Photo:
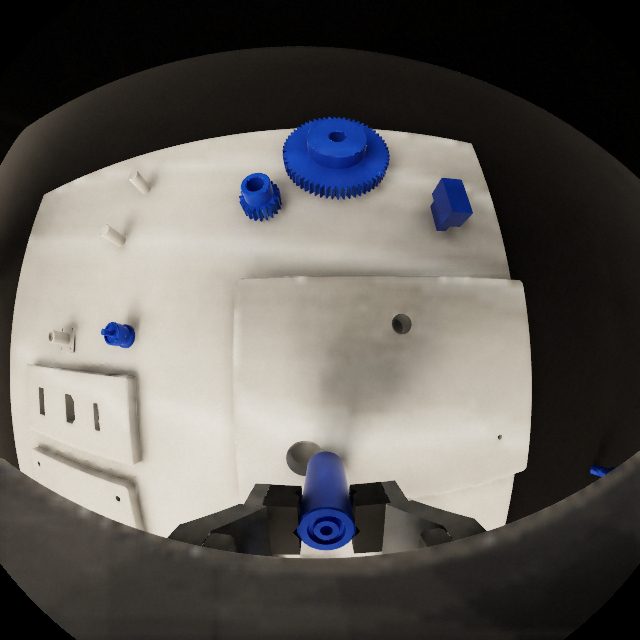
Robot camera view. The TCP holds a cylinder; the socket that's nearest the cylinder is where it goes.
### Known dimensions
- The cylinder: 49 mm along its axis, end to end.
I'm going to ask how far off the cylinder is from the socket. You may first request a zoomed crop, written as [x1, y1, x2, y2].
[280, 420, 410, 550]
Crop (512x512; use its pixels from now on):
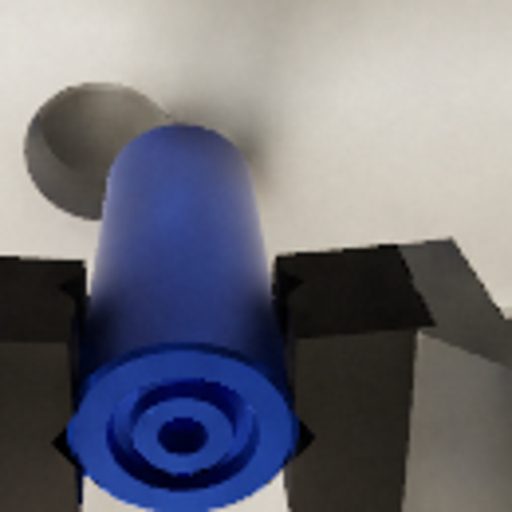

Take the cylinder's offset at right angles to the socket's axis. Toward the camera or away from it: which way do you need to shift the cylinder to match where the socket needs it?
Toward

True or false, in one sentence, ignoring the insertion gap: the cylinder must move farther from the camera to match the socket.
False, it must not move farther from the camera.

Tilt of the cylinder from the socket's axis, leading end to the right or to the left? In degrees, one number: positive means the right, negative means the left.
1
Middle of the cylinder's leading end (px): [180, 188]
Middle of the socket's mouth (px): [100, 153]
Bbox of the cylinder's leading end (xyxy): [107, 122, 252, 250]
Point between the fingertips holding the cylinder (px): [180, 320]
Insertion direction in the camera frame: [0.00, 0.16, 0.99]
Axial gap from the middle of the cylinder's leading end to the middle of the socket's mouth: 0.3 mm
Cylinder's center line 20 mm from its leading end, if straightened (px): [183, 262]
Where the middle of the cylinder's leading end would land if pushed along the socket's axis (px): [180, 187]
